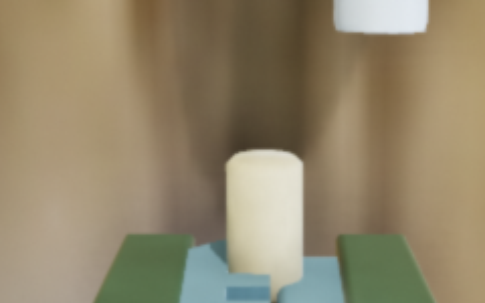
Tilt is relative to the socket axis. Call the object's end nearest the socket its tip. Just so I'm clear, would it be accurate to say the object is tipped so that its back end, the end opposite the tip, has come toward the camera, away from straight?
No
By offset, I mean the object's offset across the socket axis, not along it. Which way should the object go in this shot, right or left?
It should go right.
